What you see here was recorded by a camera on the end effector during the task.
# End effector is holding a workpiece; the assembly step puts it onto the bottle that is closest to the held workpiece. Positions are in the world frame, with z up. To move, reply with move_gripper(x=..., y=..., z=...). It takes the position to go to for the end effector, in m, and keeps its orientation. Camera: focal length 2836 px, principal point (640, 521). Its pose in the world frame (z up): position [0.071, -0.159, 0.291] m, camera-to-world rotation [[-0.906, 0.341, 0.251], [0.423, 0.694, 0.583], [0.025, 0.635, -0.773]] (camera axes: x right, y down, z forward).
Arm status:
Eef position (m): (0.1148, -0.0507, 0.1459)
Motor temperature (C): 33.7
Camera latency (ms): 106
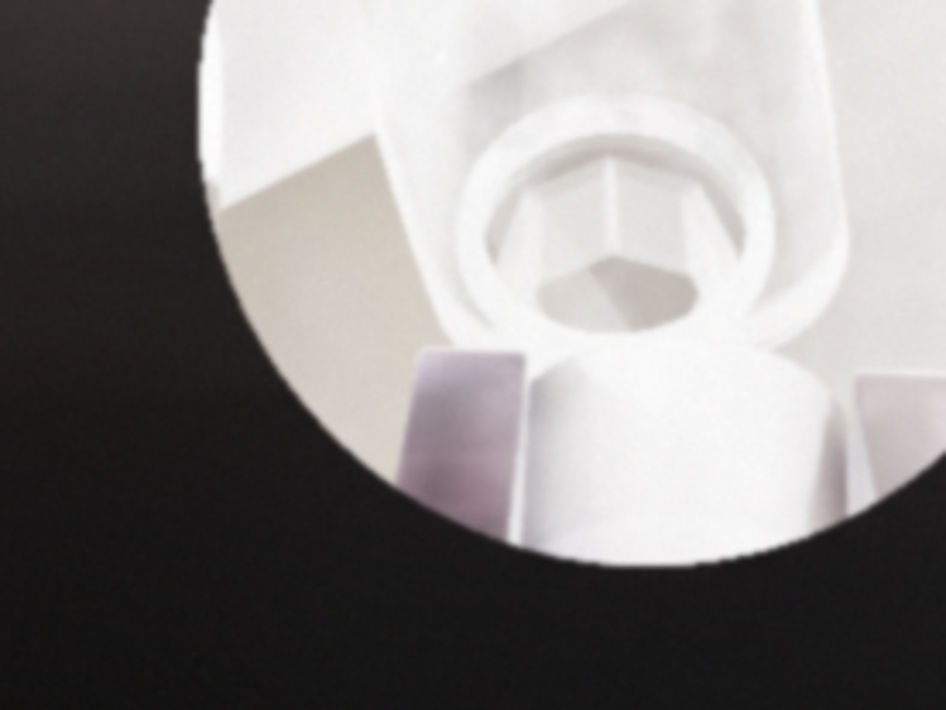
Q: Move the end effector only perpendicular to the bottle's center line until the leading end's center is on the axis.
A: move_gripper(x=0.1205, y=-0.0466, z=0.1459)
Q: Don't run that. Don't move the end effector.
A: move_gripper(x=0.1148, y=-0.0507, z=0.1459)
